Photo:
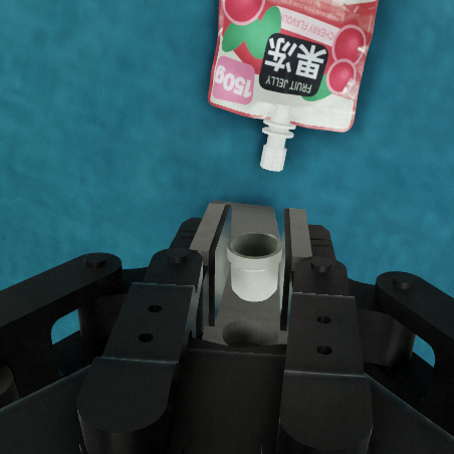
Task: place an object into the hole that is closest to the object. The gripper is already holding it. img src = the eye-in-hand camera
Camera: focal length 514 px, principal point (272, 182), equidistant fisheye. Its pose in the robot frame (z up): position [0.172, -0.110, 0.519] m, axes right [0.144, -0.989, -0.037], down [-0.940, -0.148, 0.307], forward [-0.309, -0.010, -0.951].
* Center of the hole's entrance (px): (250, 336)
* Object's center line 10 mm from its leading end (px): (254, 263)
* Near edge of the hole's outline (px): (247, 353)
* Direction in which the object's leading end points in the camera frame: [-0.03, 0.92, 0.38]

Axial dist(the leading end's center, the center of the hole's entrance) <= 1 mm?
No
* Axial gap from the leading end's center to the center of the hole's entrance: 26 mm
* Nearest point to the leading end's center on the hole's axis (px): (260, 274)
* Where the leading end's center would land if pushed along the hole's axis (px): (244, 354)
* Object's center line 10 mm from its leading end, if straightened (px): (258, 263)

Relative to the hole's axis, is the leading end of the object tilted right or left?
Right

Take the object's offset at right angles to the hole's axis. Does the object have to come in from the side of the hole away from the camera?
No

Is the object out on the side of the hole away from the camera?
No

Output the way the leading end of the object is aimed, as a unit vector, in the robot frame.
[-0.99, -0.11, -0.08]

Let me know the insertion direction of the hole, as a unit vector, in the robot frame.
[-1.00, 0.00, 0.00]

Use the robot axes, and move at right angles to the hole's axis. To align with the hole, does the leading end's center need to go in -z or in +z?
-z

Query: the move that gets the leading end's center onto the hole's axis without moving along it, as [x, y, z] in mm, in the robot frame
[0.0, -1.2, -11.4]
